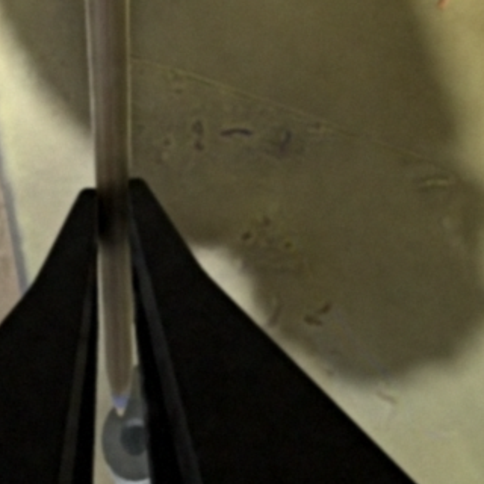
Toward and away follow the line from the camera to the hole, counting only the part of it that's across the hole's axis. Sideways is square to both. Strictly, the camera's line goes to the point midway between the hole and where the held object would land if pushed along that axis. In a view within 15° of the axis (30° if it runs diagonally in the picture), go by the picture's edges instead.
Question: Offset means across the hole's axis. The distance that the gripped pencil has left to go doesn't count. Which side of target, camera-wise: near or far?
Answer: Far.

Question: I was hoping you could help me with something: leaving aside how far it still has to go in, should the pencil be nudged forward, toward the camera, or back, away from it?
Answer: forward

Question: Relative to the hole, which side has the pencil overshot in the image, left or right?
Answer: Left

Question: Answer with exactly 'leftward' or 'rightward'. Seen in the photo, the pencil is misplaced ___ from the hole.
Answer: leftward

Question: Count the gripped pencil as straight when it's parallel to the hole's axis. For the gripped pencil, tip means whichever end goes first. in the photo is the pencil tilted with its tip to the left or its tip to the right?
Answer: left

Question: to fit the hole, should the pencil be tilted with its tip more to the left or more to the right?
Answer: right

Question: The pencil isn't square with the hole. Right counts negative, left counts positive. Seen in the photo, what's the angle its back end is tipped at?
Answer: -10°
